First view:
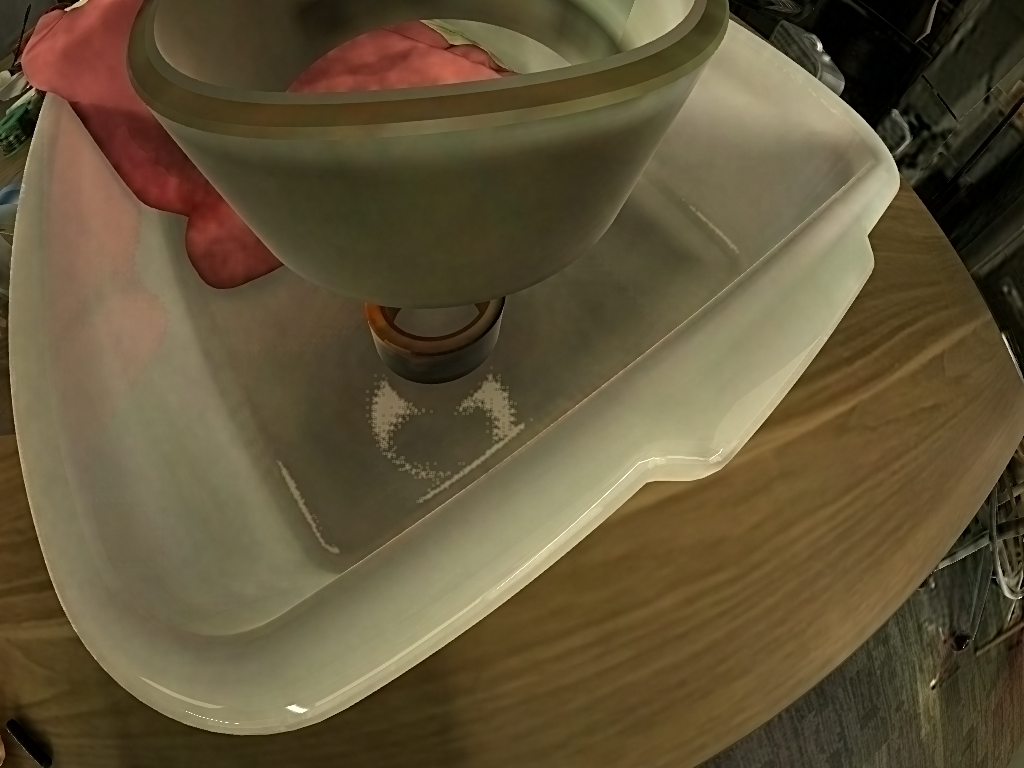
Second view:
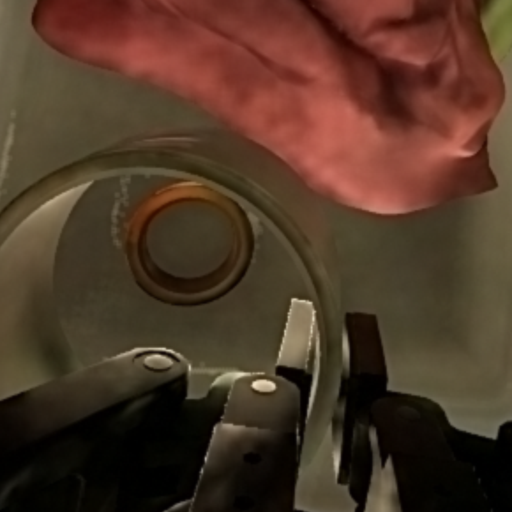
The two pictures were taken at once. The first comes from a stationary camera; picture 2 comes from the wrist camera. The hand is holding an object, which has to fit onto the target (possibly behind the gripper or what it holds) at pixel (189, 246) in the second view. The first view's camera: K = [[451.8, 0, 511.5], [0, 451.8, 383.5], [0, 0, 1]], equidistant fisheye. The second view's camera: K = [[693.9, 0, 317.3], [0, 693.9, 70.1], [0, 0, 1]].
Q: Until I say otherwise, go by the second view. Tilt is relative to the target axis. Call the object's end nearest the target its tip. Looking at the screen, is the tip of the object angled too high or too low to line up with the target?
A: Too high

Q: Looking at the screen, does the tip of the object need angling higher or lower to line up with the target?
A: Lower

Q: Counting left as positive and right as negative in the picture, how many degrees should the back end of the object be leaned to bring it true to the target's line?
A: -11°

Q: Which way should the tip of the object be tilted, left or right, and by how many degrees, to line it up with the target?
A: Left, 11 degrees
